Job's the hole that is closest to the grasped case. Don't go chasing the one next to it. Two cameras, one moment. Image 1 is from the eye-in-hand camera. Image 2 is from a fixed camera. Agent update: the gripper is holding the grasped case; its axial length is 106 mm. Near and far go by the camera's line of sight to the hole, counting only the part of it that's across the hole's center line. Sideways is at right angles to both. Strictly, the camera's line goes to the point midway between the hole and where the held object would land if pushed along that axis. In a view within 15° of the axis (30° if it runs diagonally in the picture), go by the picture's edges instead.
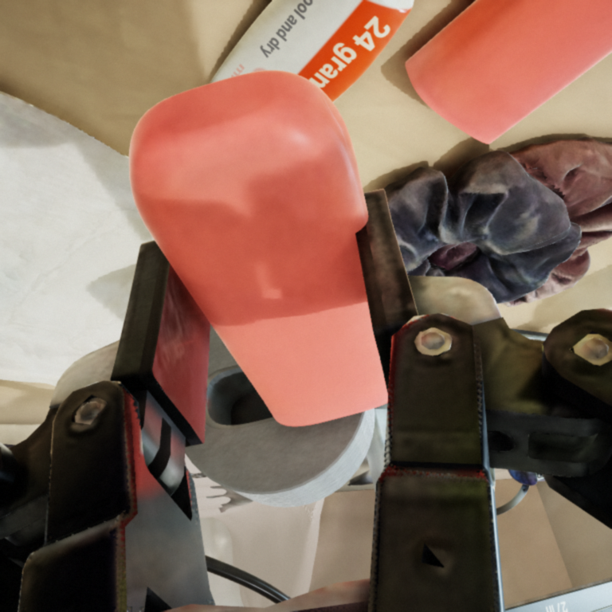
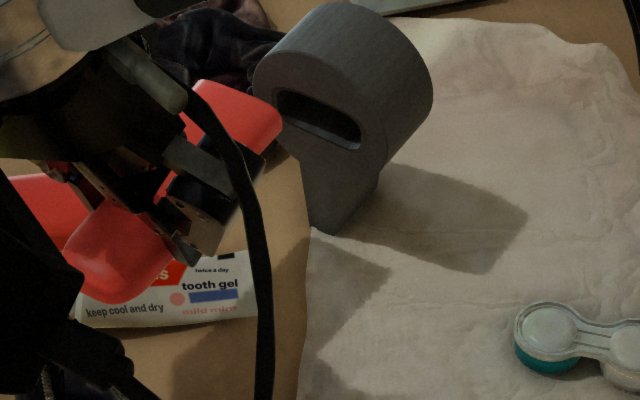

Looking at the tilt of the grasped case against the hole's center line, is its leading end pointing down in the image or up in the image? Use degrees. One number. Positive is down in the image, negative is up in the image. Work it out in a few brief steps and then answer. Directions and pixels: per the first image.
Leading end at (337, 387)
50 mm back along its center line: (300, 304)
If it were straight, that would be at (309, 320)
The difference has a component of 17.7 px up in the image
At about 4.07 px/mm, that's 17.7 / 4.07 = 4.3 mm
Its rear end leans asin(4.3 / 50) = 5° that way, so its leading end points down in the image
Answer: 5
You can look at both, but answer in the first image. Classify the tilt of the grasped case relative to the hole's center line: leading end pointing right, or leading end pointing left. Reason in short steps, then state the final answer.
Leading end at (337, 387)
50 mm back along its center line: (300, 304)
If it were straight, that would be at (309, 320)
The difference has a component of 9.6 px left
At about 4.42 px/mm, that's 9.6 / 4.42 = 2.2 mm
Its rear end leans asin(2.2 / 50) = 3° that way, so its leading end points right
Answer: Right
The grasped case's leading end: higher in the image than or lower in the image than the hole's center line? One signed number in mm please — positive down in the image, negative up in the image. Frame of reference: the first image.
7.1
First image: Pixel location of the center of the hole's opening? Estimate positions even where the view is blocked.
(266, 389)
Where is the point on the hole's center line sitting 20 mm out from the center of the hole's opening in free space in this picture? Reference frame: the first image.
(251, 370)
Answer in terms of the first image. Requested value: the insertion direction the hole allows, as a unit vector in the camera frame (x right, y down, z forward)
[0.17, 0.42, 0.89]
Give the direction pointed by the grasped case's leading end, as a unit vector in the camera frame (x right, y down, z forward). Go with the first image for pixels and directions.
[0.22, 0.49, 0.84]
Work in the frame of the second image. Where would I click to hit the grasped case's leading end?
(239, 104)
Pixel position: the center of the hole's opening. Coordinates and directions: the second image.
(318, 118)
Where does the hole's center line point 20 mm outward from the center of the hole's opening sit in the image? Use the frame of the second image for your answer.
(291, 146)
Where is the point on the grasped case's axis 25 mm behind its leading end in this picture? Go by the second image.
(205, 144)
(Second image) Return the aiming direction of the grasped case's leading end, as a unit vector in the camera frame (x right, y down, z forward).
[0.53, -0.69, 0.50]
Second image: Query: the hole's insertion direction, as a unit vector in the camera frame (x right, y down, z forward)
[0.55, -0.62, 0.56]
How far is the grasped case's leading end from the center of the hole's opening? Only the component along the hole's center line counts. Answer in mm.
20.4 mm
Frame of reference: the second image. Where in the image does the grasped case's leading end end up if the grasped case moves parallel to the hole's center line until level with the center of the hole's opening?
(267, 76)
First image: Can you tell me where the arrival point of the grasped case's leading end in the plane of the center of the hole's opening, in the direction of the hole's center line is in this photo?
(345, 405)
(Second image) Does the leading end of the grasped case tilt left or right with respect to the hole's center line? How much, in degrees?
4° left
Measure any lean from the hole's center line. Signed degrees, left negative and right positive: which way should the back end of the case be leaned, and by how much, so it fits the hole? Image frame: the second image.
-4°
